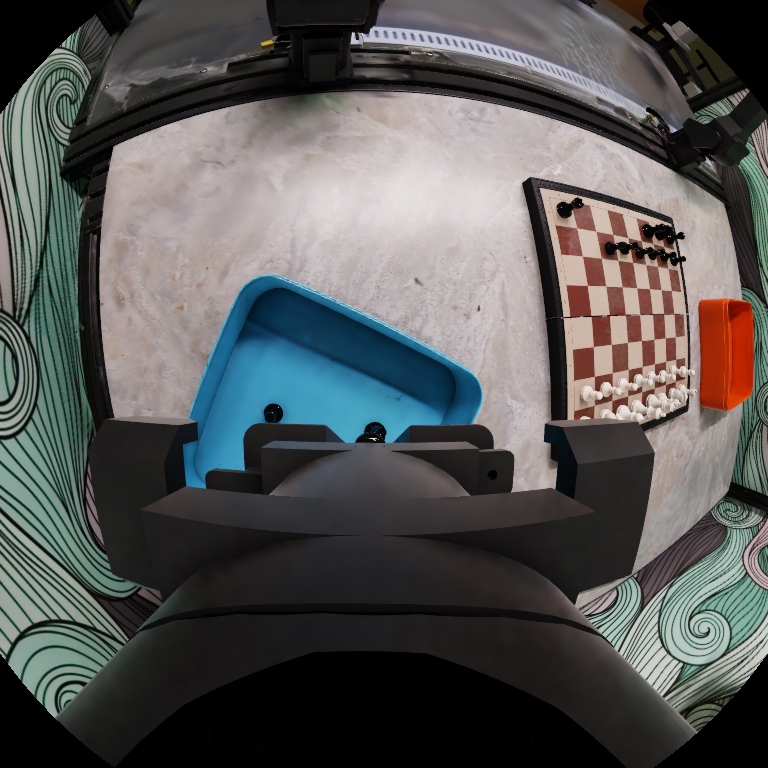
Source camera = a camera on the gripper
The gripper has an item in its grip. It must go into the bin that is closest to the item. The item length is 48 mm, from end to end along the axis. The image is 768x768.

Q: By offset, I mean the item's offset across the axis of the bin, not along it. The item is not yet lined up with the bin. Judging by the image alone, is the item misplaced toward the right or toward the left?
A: Toward the right
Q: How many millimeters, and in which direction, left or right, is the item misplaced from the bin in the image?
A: 32 mm, right
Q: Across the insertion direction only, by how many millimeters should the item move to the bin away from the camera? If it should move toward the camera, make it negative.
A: +2 mm
